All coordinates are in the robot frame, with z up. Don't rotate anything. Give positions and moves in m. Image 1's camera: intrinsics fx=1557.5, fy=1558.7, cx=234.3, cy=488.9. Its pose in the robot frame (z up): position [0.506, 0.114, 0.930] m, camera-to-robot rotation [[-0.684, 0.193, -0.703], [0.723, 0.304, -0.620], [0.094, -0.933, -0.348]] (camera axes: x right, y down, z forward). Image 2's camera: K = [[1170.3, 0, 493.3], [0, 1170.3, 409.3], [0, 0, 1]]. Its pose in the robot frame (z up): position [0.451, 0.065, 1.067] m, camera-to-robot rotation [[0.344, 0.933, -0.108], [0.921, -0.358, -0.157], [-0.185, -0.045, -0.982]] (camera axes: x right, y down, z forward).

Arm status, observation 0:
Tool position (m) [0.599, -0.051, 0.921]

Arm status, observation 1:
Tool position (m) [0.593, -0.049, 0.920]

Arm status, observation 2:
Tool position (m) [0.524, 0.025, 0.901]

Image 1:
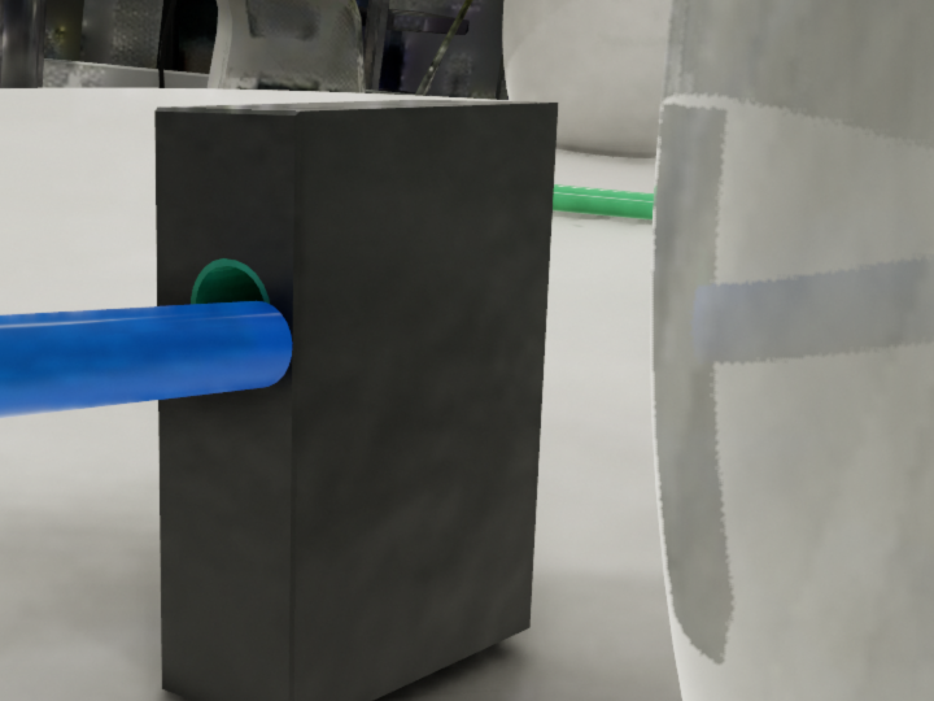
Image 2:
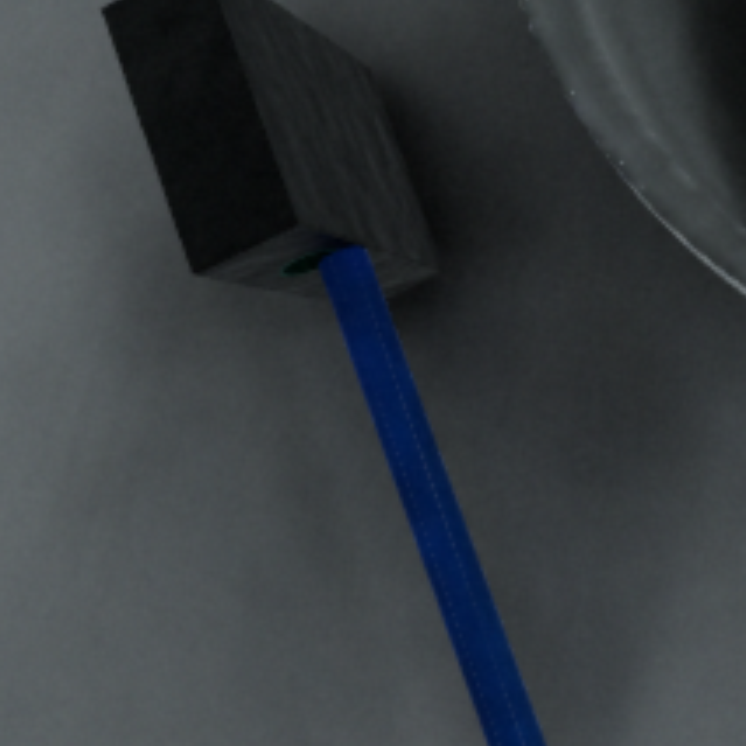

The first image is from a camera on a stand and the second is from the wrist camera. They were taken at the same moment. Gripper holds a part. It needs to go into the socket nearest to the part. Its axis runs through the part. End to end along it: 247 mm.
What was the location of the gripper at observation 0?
[0.599, -0.051, 0.921]
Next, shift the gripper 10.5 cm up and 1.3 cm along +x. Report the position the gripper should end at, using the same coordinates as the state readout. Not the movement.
[0.537, 0.025, 1.006]
